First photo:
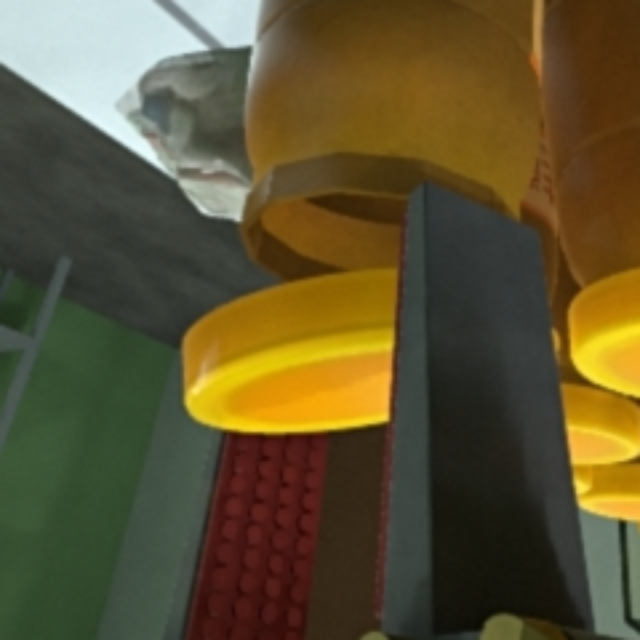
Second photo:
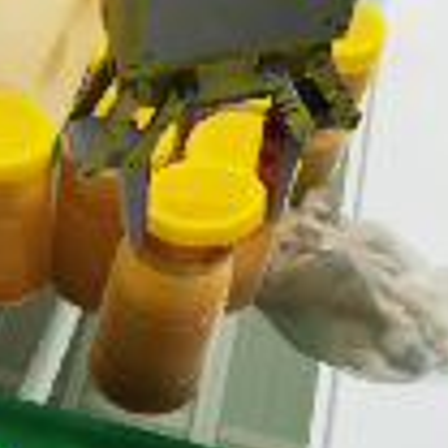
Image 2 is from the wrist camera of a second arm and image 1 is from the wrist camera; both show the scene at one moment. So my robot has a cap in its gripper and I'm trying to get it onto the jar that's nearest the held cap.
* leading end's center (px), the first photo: [349, 333]
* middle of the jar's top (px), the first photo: [378, 259]
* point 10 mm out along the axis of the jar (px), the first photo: [371, 310]
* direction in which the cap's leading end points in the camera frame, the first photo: [-0.14, -0.84, 0.52]
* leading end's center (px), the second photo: [201, 210]
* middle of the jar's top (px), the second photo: [182, 229]
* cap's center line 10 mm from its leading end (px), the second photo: [201, 192]
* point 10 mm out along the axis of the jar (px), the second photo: [186, 215]
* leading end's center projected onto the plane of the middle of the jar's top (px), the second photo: [196, 228]
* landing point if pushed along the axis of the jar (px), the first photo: [358, 269]

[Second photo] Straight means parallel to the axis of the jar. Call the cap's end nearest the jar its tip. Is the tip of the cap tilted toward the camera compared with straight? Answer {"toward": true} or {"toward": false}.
{"toward": true}

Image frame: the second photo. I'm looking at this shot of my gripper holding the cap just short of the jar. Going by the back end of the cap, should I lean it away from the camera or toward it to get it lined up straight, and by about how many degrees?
Toward the camera, 9°

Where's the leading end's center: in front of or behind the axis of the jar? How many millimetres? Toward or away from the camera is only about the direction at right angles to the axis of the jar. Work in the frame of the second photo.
behind, 2.8 mm

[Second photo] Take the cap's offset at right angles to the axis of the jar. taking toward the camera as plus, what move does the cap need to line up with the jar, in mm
+2.8 mm

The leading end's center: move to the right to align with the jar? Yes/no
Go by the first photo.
yes

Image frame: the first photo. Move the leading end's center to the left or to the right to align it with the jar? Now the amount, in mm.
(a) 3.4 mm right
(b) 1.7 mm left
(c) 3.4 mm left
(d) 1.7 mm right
a

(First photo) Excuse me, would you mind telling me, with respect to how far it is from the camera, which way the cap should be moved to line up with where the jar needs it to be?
Nearer the camera

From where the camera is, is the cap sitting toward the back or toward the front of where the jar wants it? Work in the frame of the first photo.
back
